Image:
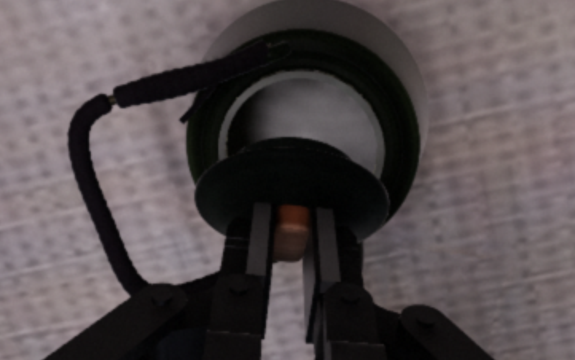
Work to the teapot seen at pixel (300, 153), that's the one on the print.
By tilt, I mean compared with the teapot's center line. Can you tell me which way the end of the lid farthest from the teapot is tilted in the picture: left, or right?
Right
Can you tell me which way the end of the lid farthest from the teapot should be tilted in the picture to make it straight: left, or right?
Left
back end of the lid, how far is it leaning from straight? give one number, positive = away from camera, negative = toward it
+36°
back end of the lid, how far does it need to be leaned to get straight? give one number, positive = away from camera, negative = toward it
-36°
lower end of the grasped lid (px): [293, 174]
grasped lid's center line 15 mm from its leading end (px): [290, 214]
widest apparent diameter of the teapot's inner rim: 153 px
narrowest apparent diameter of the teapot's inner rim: 143 px
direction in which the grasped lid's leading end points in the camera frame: [0.06, -0.85, 0.53]
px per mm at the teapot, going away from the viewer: 2.7
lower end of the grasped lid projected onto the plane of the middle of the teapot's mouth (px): [297, 153]
